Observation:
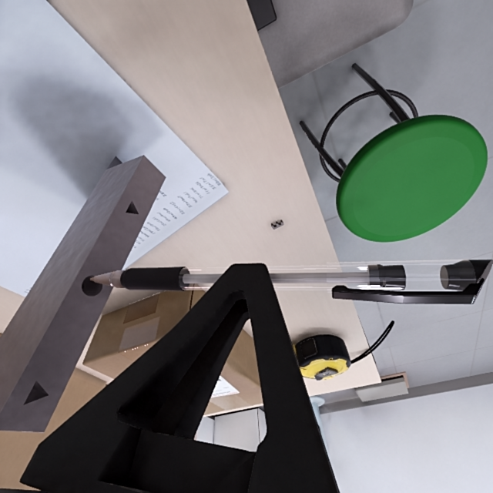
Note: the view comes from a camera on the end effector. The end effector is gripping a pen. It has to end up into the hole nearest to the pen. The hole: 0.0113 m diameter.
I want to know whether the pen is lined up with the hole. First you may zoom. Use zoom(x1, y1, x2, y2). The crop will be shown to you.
zoom(40, 230, 150, 340)
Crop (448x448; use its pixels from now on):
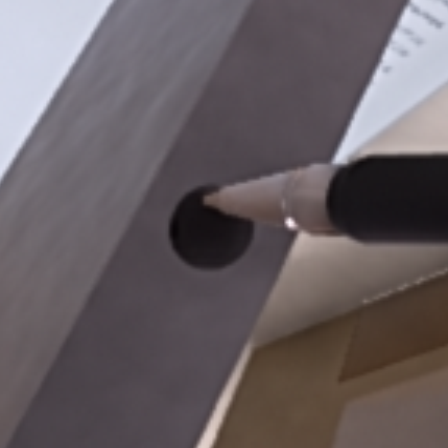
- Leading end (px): (205, 200)
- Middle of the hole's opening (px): (213, 226)
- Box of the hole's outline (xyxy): [169, 183, 254, 270]
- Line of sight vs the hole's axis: 29 deg
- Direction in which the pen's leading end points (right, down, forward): [-0.95, 0.04, 0.31]
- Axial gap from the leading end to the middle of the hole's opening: 10.9 mm
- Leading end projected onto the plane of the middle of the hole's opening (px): (158, 202)
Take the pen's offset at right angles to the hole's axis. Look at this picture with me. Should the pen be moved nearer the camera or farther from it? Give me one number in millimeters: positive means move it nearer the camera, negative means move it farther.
-7.1 mm
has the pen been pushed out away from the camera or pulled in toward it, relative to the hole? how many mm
pulled in toward the camera, 7.1 mm
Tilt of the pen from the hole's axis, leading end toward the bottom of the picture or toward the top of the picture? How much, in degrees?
Up, 1 deg
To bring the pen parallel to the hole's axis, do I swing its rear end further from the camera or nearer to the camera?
Nearer
